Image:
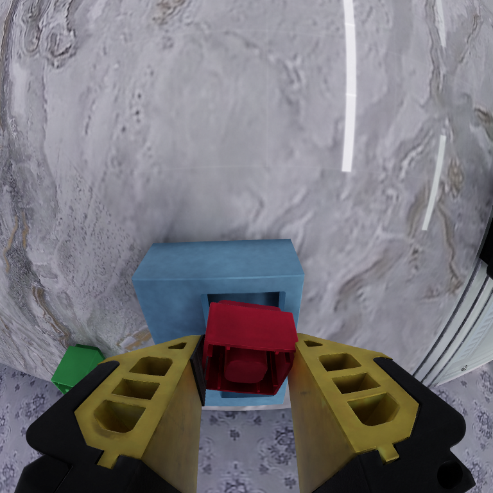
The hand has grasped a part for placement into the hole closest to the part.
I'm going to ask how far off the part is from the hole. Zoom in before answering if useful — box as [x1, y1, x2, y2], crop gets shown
[150, 200, 340, 390]
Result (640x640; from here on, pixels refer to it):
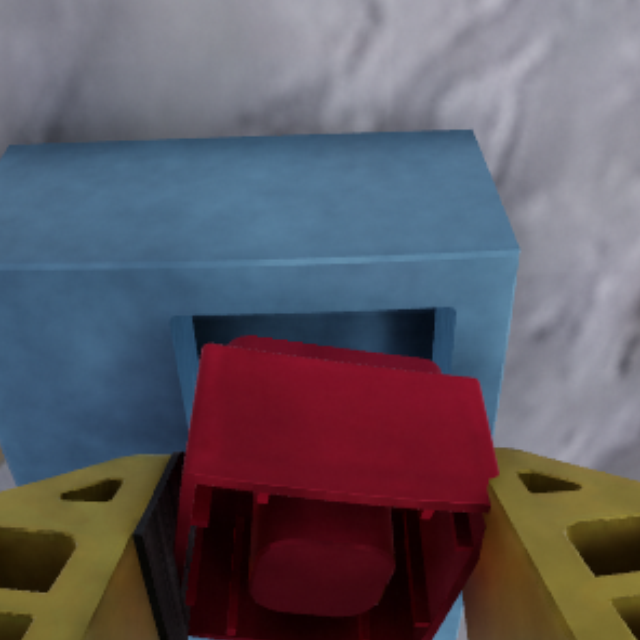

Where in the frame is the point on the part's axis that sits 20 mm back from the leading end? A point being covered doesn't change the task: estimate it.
(319, 549)

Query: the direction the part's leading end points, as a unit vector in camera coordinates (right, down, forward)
[-0.01, -0.47, 0.88]

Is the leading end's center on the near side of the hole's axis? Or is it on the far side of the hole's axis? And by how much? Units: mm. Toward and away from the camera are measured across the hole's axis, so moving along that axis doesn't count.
near side, 3.8 mm

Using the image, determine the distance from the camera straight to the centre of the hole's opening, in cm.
11.4 cm

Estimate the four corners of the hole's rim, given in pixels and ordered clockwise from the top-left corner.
(168, 315), (456, 306), (438, 489), (201, 496)

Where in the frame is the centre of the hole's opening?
(316, 414)

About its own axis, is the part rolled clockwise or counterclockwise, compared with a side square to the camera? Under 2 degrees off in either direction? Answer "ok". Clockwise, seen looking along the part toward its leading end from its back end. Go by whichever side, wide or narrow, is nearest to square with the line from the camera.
clockwise

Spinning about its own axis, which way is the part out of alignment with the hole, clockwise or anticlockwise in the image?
It's out clockwise.

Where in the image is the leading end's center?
(318, 422)

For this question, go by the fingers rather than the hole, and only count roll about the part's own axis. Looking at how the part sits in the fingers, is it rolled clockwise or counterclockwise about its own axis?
clockwise

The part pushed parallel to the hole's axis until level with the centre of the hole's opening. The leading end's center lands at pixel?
(318, 394)

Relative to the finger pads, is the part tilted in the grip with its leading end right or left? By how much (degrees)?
0 degrees
